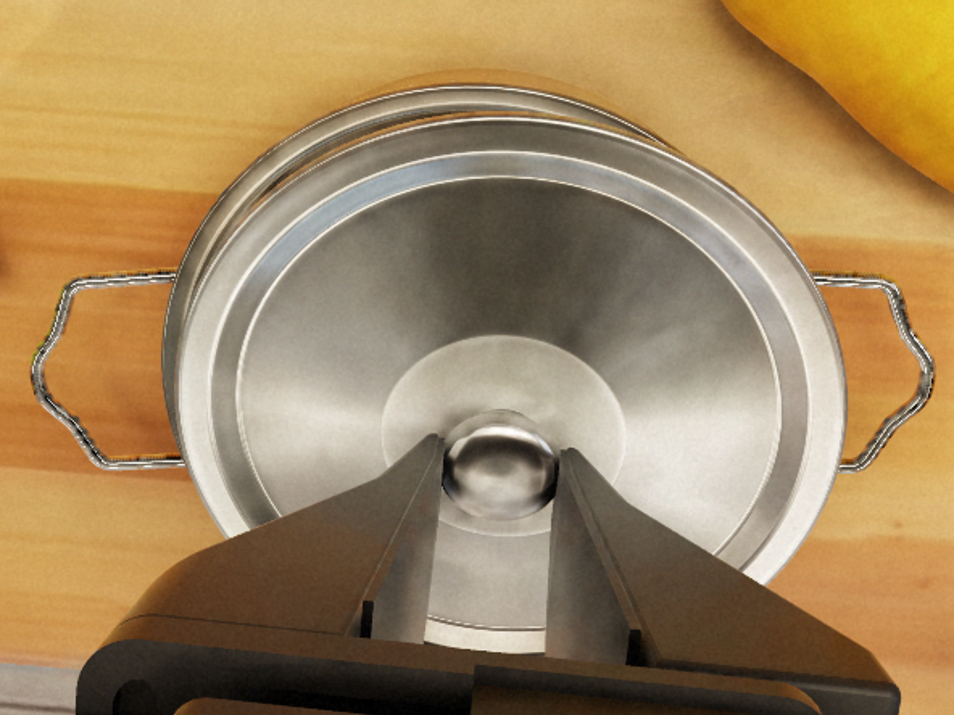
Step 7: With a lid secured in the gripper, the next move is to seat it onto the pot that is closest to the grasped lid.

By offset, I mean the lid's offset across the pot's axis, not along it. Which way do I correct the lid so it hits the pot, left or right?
left
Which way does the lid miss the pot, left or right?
right
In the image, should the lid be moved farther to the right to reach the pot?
No
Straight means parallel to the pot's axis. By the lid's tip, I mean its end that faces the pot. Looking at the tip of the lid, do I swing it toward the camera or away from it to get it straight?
Away
